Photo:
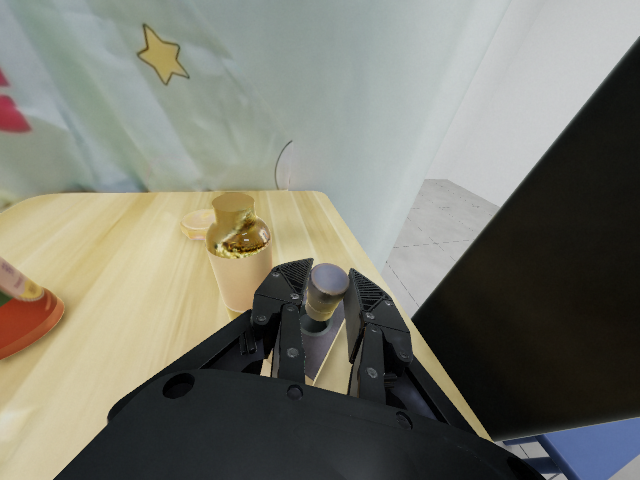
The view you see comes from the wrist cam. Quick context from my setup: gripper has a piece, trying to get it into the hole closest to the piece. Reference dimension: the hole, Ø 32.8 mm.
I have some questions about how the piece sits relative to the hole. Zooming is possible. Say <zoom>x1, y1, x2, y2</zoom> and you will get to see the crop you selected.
<zoom>270, 260, 370, 360</zoom>
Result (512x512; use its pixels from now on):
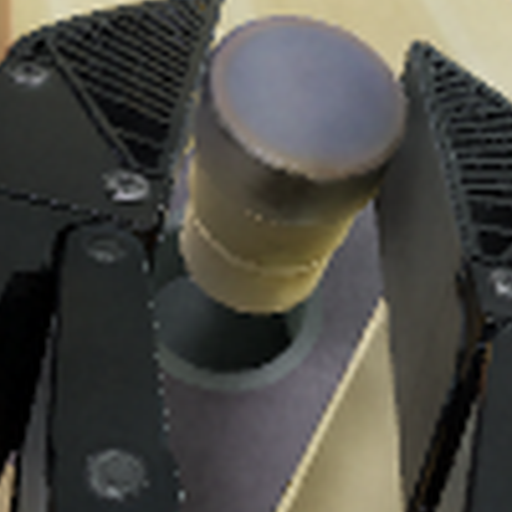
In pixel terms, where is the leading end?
(252, 246)
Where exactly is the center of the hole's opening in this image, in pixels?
(225, 289)
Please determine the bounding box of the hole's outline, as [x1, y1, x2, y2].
[141, 216, 307, 372]
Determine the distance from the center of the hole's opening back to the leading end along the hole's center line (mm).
16.7
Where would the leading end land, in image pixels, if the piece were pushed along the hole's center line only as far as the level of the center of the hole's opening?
(241, 293)
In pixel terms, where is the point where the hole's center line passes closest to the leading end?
(234, 241)
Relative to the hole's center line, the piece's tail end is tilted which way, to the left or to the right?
right
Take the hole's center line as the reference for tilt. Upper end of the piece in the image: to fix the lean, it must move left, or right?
left
